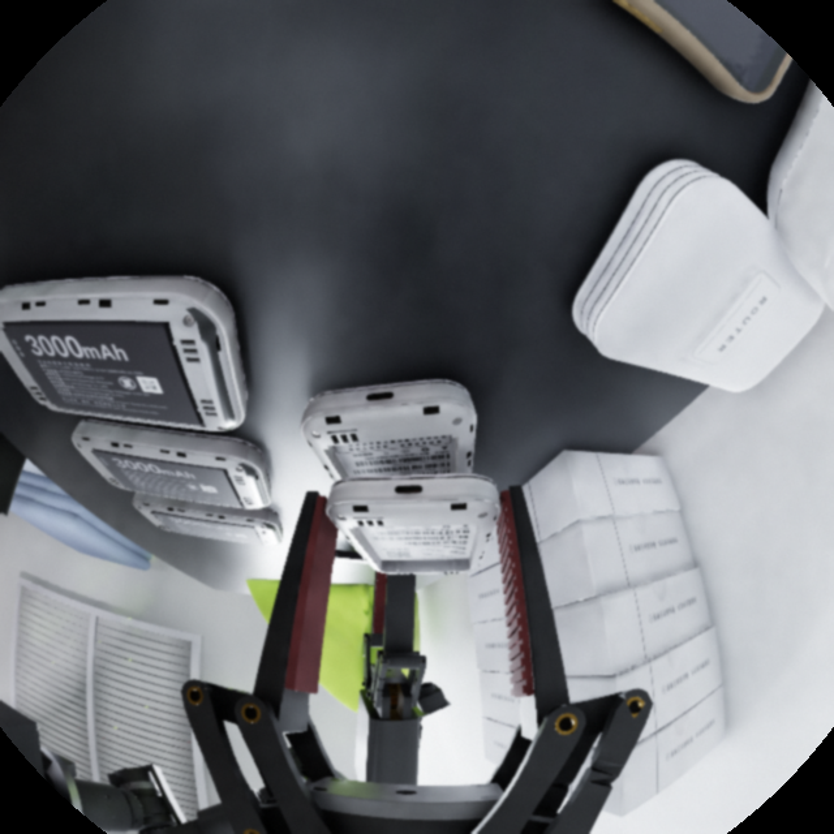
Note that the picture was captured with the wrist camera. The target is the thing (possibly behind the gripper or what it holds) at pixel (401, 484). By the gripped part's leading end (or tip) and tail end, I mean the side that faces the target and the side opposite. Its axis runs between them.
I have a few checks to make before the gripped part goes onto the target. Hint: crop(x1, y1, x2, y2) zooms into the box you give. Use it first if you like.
crop(250, 280, 590, 620)
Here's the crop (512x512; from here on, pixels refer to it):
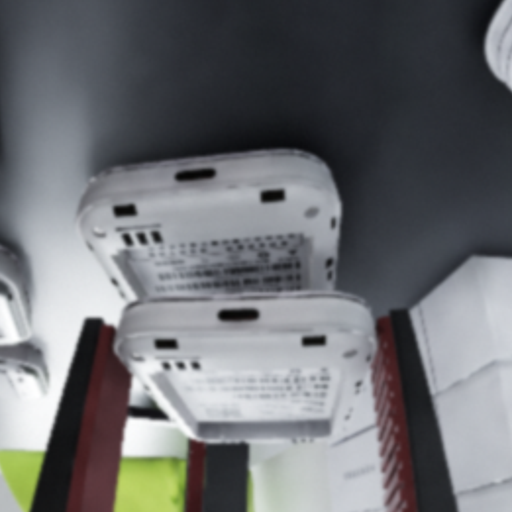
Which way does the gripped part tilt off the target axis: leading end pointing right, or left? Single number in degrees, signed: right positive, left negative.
3.5
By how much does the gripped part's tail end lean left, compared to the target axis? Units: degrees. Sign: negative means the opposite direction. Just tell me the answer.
3.5
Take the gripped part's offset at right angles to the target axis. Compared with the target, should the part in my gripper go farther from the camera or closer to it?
It should go closer to the camera.
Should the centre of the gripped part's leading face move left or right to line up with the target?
Left
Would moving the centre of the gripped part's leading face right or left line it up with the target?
Left
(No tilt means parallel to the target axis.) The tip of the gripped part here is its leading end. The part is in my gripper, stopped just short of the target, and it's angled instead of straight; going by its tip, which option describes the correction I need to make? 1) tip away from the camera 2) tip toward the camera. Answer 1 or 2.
2
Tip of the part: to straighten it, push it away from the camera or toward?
Toward
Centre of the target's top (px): [228, 307]
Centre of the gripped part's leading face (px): [256, 366]
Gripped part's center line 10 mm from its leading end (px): [256, 397]
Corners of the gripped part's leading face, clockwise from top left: [113, 290], [370, 282], [339, 407], [192, 410]
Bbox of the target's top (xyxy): [71, 194, 332, 366]
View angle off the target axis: 65.9 degrees
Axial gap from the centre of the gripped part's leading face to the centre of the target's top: 13.6 mm
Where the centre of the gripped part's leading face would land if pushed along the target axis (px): [253, 326]
